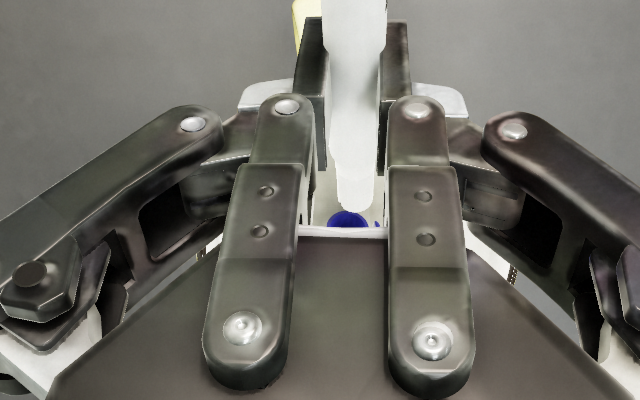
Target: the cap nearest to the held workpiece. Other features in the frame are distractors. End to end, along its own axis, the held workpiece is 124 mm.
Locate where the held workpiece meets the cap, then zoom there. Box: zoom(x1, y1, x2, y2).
zoom(310, 110, 460, 260)
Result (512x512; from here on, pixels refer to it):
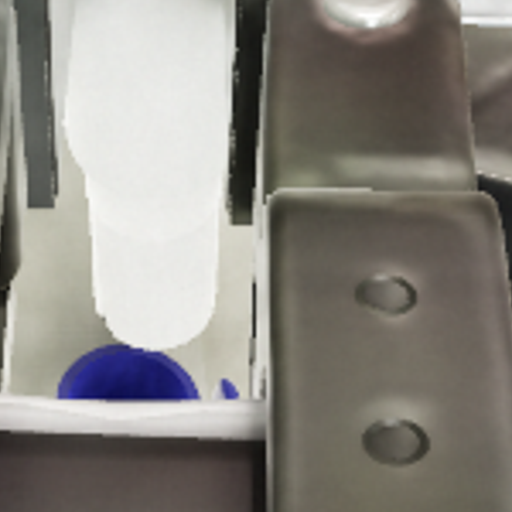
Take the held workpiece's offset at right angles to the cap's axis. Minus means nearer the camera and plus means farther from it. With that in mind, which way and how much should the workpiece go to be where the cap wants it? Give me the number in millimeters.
-1.9 mm
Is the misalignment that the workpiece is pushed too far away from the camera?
Yes
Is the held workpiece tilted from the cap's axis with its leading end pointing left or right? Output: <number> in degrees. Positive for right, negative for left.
+8
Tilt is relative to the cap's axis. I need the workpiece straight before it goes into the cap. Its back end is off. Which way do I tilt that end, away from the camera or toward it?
Away from the camera.
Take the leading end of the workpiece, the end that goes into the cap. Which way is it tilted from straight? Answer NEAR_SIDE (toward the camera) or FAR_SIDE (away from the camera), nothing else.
FAR_SIDE
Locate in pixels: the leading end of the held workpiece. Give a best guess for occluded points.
[154, 297]
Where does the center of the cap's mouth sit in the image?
[129, 407]
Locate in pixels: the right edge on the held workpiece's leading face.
[213, 308]
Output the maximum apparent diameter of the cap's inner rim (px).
125
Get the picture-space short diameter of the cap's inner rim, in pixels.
109
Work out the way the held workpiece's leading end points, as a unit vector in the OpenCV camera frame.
[0.05, 0.50, 0.87]
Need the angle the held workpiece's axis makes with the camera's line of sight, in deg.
30
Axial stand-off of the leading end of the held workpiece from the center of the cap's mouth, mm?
19.7 mm
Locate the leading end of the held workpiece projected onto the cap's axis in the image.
[154, 313]
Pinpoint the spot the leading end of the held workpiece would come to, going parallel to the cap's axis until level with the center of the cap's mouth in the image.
[129, 391]
